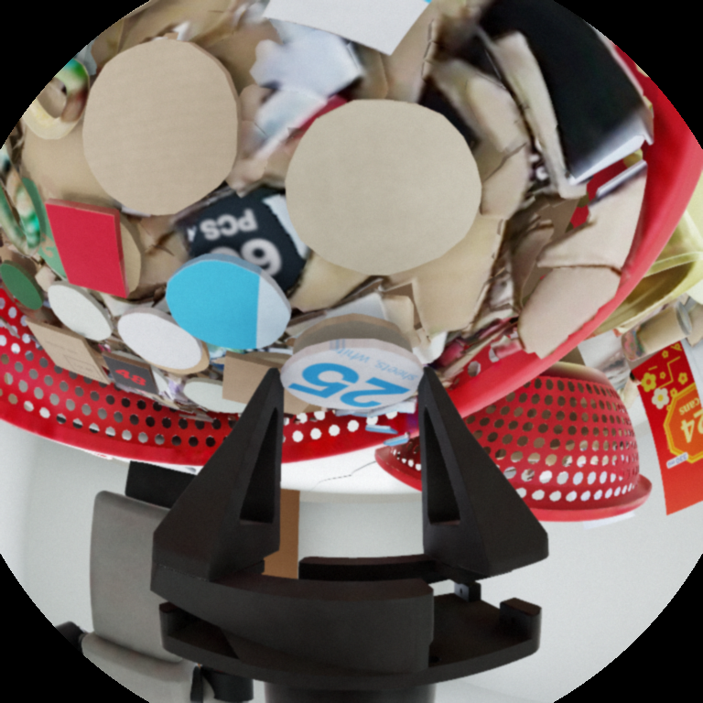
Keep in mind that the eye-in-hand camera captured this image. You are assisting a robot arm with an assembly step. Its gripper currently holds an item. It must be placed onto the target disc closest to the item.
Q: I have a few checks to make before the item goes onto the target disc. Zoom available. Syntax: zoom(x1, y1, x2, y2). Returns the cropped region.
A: zoom(190, 200, 470, 480)
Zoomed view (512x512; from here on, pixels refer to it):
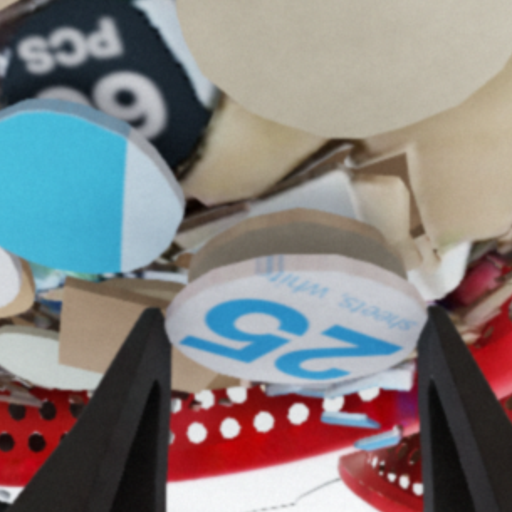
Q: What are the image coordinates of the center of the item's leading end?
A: (296, 325)
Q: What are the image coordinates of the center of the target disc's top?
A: (297, 293)
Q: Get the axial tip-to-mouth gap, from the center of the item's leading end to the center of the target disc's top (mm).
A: 12.6 mm
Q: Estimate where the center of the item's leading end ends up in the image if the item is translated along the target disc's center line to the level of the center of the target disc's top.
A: (296, 279)
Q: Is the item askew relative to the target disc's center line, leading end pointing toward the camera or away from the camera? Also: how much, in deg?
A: toward, 1°
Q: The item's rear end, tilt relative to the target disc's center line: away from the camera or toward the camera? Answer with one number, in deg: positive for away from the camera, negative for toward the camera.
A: 1
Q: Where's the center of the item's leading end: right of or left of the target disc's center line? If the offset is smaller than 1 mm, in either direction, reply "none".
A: none
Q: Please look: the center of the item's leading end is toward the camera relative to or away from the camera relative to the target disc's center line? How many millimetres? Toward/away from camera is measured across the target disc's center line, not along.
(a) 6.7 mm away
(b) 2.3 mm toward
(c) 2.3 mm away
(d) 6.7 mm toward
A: d
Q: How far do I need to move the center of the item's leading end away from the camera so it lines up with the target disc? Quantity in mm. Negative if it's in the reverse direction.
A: 6.7
